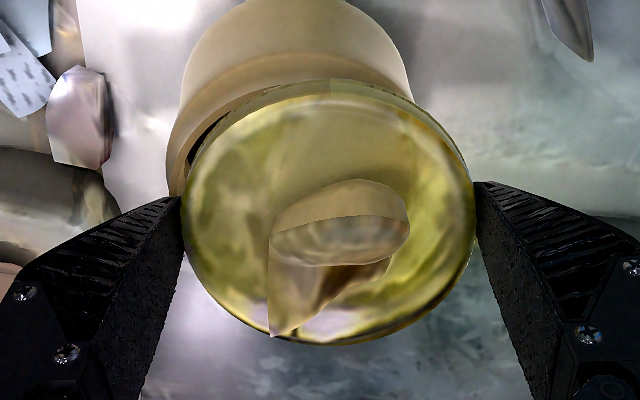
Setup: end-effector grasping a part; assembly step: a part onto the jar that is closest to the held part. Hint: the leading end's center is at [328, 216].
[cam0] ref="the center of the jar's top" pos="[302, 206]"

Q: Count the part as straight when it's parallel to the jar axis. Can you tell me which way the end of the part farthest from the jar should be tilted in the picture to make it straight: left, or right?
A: Right

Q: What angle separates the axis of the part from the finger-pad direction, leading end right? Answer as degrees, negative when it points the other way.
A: 0

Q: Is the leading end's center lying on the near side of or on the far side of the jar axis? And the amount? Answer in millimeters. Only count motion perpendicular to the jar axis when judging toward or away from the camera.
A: Far side, 1.1 mm

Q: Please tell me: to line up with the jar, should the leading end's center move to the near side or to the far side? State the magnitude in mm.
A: Near side, 1.1 mm

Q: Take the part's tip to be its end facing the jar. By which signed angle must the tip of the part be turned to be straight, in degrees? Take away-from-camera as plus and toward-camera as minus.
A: -4°

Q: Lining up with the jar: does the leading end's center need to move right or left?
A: Left

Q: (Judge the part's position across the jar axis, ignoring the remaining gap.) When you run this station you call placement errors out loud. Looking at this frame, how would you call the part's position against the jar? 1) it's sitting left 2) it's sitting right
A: 2
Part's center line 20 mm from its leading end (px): [328, 254]
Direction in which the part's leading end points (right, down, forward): [0.01, -0.49, 0.87]
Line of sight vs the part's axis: 31°
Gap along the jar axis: 4.5 mm
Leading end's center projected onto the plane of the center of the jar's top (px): [327, 207]
